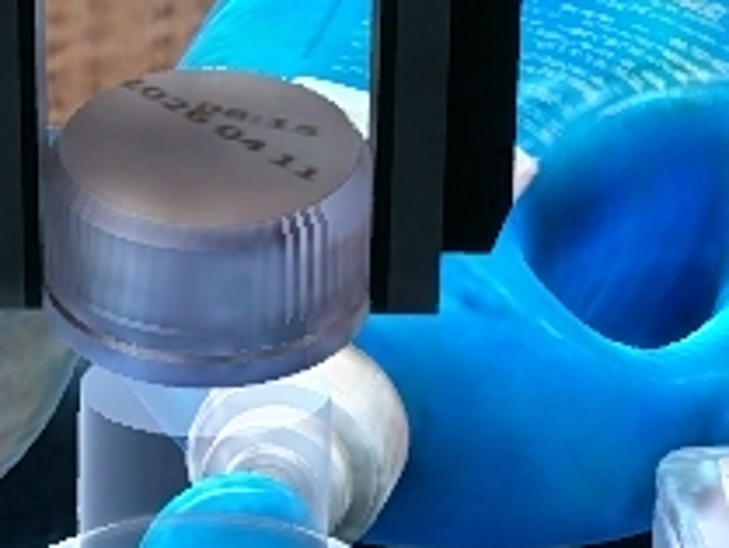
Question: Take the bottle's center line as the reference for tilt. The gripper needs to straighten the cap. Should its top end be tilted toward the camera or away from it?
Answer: away
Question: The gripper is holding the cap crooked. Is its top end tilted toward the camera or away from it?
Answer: toward
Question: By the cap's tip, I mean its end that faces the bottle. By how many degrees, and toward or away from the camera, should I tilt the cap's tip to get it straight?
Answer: 11.5 degrees, toward the camera.
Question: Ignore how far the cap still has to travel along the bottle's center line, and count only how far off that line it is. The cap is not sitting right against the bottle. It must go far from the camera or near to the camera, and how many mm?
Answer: Near to the camera, by 4.9 mm.
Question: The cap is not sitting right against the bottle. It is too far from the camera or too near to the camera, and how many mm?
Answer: Too far from the camera, by 4.9 mm.
